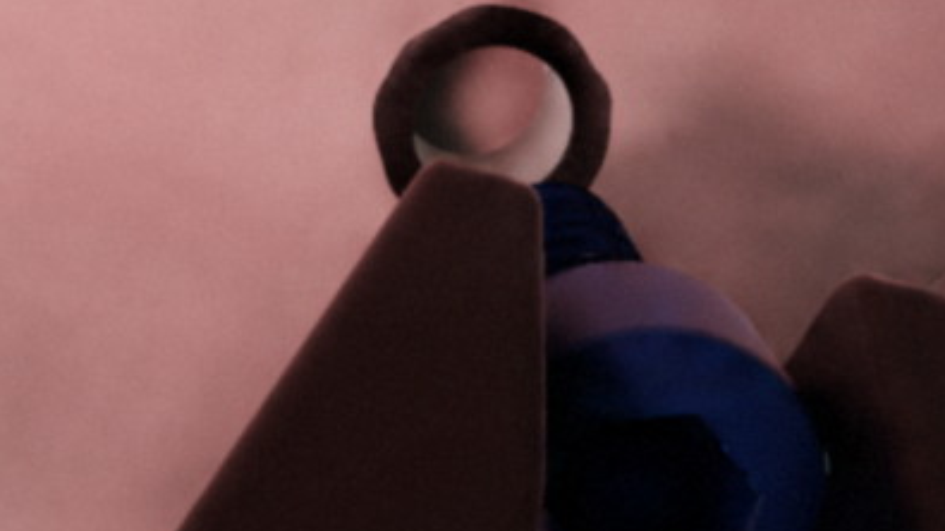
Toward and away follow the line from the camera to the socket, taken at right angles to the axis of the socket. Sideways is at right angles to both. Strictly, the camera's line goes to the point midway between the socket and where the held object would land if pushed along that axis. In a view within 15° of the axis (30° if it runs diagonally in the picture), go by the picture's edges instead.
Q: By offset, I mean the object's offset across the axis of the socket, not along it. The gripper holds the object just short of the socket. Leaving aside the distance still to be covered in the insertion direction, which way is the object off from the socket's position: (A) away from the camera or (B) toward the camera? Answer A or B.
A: A
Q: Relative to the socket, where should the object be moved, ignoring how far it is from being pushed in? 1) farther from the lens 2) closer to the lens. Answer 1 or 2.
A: 2
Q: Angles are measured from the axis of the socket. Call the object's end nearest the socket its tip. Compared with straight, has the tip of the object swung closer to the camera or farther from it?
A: farther
